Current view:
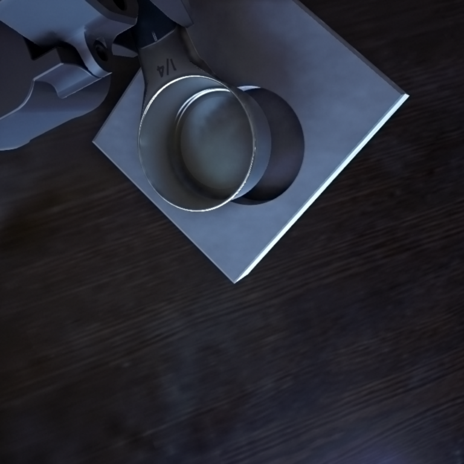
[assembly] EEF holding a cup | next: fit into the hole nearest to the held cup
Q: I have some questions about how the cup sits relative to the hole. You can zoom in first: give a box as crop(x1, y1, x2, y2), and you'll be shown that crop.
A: crop(190, 20, 430, 260)
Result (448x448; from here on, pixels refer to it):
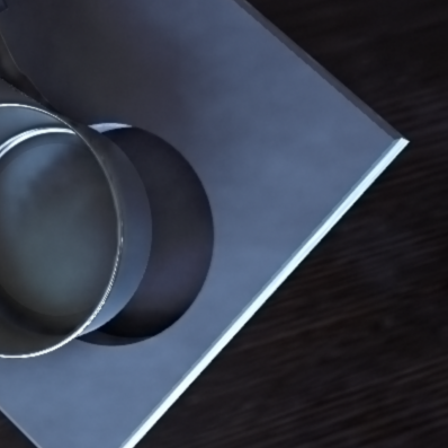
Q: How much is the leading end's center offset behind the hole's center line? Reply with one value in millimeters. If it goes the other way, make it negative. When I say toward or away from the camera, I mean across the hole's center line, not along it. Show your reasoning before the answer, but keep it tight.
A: Leading end at [56, 230], hole at [107, 236]
Gap along the axis ≈ 10.3 mm
Pushed straight in, it lands at [72, 229]
Its miss has a component of 34.0 px away from the viewer
Scale that way ≈ 3.52 px/mm
Offset = 34.0 / 3.52 = 9.7 mm
Final answer: +9.7
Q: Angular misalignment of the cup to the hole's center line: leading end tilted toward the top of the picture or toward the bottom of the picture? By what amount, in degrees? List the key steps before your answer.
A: Leading end at [56, 230]
20 mm back along its center line: [17, 231]
If it were straight, that would be at [23, 233]
The difference has a component of 2.5 px toward the top of the picture
At about 4.24 px/mm, that's 2.5 / 4.24 = 0.6 mm
Its rear end leans asin(0.6 / 20) = 2° that way, so its leading end points toward the bottom of the picture
Final answer: 2° down
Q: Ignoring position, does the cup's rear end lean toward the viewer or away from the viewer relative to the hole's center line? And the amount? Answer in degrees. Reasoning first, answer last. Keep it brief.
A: Leading end at [56, 230]
20 mm back along its center line: [17, 231]
If it were straight, that would be at [23, 233]
The difference has a component of 5.4 px away from the viewer
At about 3.77 px/mm, that's 5.4 / 3.77 = 1.4 mm
Its rear end leans asin(1.4 / 20) = 4° that way, so its leading end points toward the viewer
Final answer: 4° away
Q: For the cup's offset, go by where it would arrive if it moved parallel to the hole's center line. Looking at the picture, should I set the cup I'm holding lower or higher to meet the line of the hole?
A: lower
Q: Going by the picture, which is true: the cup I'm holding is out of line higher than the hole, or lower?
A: higher
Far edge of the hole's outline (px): [9, 246]
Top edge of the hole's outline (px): [96, 124]
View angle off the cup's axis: 28°
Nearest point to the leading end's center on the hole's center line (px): [92, 238]
